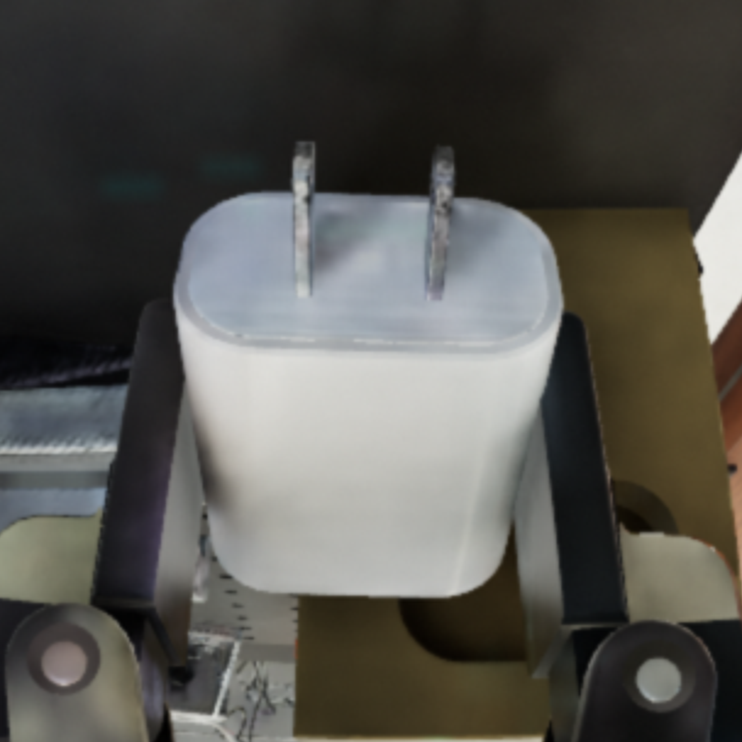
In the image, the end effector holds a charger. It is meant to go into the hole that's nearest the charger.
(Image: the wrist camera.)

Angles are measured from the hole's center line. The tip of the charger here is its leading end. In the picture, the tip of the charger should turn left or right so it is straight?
right
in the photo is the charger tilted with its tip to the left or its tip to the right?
left
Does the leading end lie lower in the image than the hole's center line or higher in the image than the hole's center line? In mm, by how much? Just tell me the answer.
Higher, 3.1 mm
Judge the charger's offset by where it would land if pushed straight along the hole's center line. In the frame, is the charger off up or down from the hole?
up
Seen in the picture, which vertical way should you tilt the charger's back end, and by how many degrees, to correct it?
Down, 16°
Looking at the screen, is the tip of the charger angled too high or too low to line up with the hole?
Too low
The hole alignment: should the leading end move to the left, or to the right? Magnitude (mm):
Right, 26.2 mm
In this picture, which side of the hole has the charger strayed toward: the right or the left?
It has strayed toward the left.
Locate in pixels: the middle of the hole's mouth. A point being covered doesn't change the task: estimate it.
(542, 569)
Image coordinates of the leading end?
(358, 521)
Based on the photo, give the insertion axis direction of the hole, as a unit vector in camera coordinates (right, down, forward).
[0.04, 0.55, 0.83]
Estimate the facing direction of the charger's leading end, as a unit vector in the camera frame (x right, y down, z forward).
[-0.03, 0.76, 0.65]
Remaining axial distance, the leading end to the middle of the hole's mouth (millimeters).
16.7 mm
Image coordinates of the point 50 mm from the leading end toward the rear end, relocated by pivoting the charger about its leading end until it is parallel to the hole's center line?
(328, 358)
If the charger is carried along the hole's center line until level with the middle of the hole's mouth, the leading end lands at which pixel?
(365, 554)
